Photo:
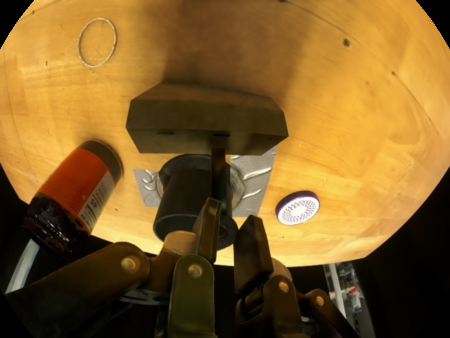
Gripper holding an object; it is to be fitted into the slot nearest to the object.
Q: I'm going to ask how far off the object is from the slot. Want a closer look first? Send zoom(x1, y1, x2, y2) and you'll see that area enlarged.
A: zoom(190, 110, 290, 210)
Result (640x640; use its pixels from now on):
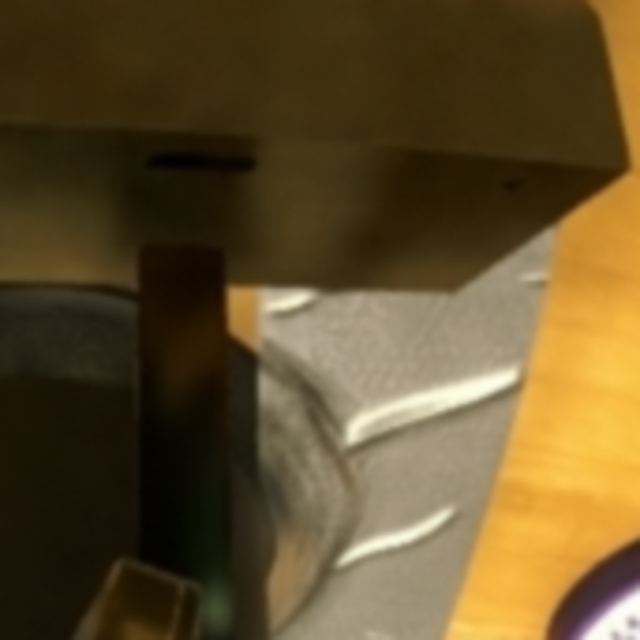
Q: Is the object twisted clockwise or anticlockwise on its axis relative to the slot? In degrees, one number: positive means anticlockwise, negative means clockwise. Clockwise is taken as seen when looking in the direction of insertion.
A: 1.4
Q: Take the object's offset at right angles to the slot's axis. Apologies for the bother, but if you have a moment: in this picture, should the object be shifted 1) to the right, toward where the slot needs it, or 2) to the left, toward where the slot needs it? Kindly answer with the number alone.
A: 1
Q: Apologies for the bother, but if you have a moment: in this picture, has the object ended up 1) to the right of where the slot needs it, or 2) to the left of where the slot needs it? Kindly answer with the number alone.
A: 2
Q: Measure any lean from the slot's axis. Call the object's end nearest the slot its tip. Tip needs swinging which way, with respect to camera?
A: Away from the camera.
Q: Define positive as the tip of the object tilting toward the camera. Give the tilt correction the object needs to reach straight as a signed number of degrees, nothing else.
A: -5.9
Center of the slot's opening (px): (202, 162)
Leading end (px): (182, 243)
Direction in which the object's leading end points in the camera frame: [-0.03, -0.99, 0.13]
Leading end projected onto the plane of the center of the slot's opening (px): (178, 164)
